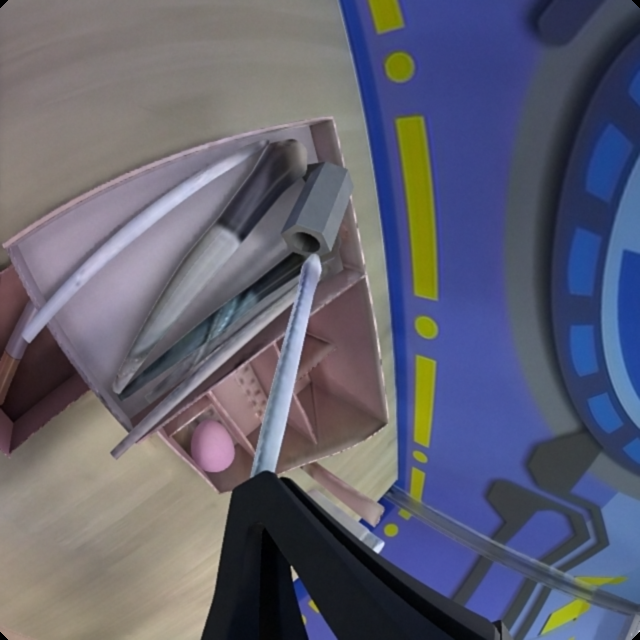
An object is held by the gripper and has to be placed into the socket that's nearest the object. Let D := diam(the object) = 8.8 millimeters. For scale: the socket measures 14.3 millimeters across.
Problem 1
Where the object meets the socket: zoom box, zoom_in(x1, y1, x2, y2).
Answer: zoom_in(270, 220, 370, 320)
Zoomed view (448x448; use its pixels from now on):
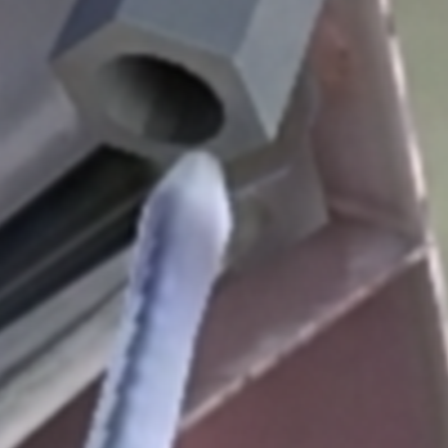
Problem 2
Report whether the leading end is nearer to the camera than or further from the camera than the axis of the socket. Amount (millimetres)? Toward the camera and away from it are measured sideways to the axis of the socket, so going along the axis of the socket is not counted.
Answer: further, 3.4 mm
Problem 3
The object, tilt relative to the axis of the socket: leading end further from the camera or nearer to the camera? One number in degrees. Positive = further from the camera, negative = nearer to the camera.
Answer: 13
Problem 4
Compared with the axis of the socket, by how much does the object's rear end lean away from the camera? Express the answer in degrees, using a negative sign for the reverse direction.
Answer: -13
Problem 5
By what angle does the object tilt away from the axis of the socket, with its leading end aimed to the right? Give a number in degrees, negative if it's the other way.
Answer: -4
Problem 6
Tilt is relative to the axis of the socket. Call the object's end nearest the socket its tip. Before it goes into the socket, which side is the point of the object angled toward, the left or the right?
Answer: It's angled toward the left.
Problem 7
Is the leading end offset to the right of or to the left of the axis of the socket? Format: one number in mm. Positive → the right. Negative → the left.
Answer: 6.4
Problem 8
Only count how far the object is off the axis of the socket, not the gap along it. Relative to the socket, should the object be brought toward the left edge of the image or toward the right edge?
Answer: It should be brought toward the left edge.
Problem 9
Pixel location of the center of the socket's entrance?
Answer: (158, 101)
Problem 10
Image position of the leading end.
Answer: (200, 165)
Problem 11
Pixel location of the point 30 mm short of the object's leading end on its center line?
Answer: (142, 391)
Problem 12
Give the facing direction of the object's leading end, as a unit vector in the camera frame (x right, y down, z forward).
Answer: [0.16, -0.79, 0.59]
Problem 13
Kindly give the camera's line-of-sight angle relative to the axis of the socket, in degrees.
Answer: 54°
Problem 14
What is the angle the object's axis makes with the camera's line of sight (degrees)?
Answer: 43°
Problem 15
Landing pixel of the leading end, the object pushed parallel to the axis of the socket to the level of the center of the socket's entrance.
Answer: (209, 141)
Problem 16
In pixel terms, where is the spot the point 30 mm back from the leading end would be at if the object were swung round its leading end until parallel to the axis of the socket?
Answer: (105, 419)
